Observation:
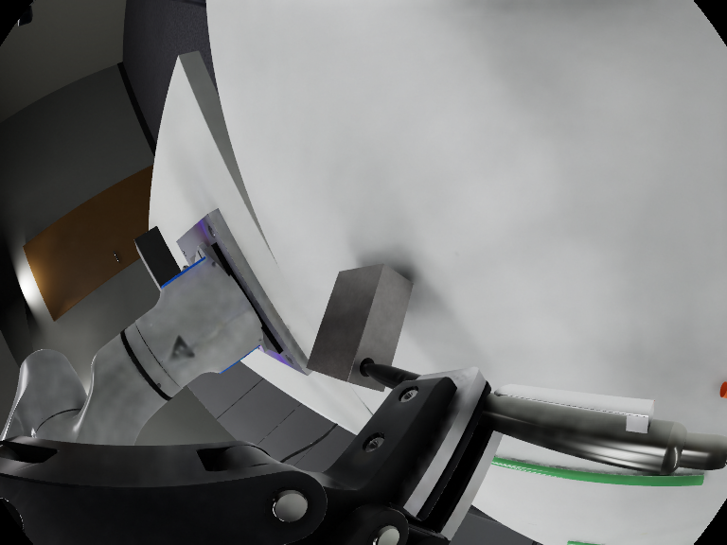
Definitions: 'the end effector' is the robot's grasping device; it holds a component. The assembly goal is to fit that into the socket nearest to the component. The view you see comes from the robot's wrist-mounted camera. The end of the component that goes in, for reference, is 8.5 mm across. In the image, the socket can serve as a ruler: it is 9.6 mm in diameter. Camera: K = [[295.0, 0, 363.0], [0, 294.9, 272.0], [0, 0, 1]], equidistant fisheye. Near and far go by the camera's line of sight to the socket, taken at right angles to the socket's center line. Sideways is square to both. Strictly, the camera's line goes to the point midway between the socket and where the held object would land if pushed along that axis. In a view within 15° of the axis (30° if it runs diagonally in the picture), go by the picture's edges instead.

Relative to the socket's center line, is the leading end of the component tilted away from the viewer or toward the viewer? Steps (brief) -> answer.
Leading end at (366, 367)
50 mm back along its center line: (424, 389)
If it were straight, that would be at (454, 384)
The difference has a component of 23.9 px toward the viewer
At about 1.63 px/mm, that's 23.9 / 1.63 = 14.7 mm
Its rear end leans asin(14.7 / 50) = 17° that way, so its leading end points away from the viewer
Answer: away

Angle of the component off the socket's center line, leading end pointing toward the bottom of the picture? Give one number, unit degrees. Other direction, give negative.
-4

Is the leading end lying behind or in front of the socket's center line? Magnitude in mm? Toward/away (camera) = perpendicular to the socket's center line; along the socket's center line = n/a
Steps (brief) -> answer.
Leading end at (366, 367), socket at (367, 367)
Gap along the axis ≈ 1.3 mm
Pushed straight in, it lands at (364, 367)
Its miss has a component of 3.0 px toward the viewer
Scale that way ≈ 1.57 px/mm
Offset = 3.0 / 1.57 = 1.9 mm
Answer: in front, 1.9 mm
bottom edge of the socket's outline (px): (365, 376)
